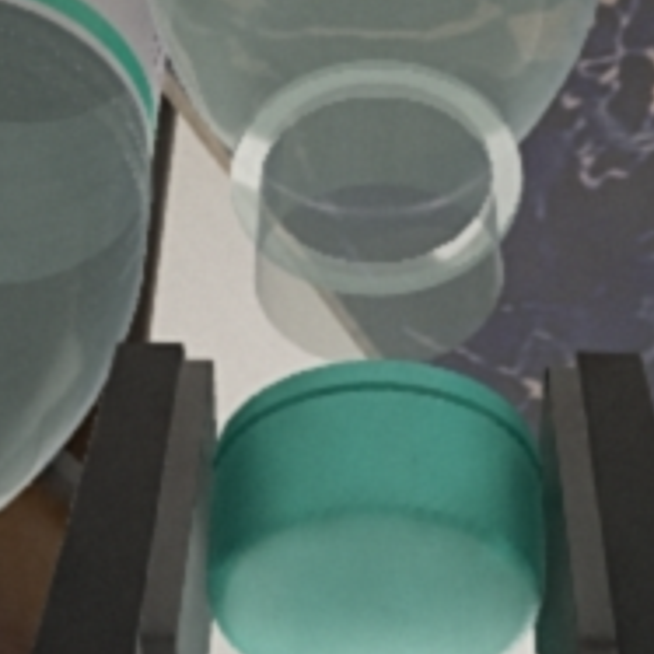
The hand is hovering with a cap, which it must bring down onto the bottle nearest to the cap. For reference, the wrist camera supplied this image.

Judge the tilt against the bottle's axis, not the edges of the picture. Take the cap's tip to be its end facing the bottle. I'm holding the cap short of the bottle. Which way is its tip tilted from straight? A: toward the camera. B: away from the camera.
A
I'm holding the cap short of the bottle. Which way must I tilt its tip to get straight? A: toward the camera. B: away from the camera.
B
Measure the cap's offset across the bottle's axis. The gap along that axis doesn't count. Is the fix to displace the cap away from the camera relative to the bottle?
No
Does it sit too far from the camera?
Yes.
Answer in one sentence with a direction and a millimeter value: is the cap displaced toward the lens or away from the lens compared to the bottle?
It is displaced 13.7 mm away from the lens.
